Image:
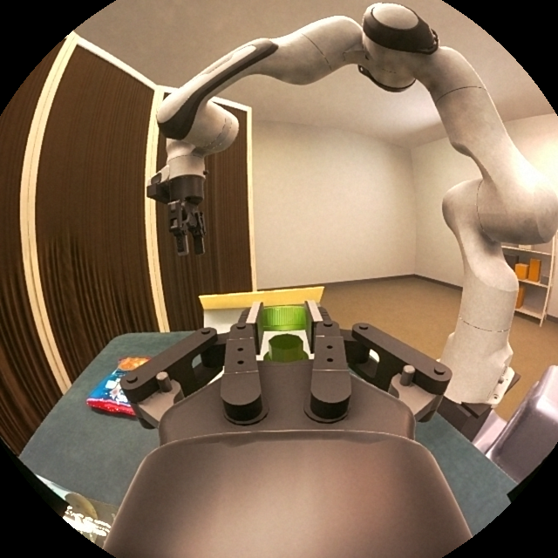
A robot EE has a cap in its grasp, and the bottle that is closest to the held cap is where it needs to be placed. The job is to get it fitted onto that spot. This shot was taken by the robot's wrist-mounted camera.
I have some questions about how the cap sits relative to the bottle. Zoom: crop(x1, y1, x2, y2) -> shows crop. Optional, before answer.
crop(230, 280, 330, 380)
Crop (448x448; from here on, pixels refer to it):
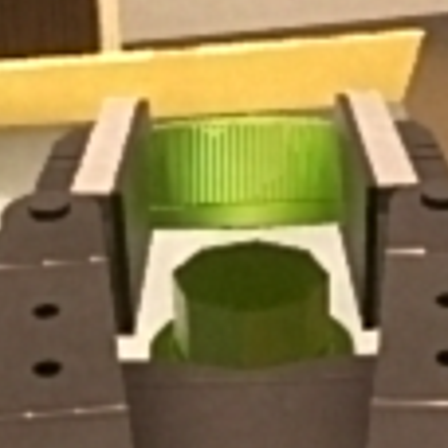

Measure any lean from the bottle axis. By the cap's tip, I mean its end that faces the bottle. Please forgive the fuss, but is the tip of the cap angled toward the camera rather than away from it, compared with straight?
Yes

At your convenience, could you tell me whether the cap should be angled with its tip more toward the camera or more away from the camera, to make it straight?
Away
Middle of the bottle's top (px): [250, 273]
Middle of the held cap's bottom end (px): [245, 228]
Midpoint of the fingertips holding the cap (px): [244, 168]
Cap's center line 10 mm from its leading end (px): [243, 164]
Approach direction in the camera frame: [0.03, 0.98, 0.21]
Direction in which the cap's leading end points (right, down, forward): [0.03, 0.97, -0.24]
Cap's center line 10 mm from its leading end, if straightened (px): [244, 168]
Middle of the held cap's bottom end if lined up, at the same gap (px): [249, 228]
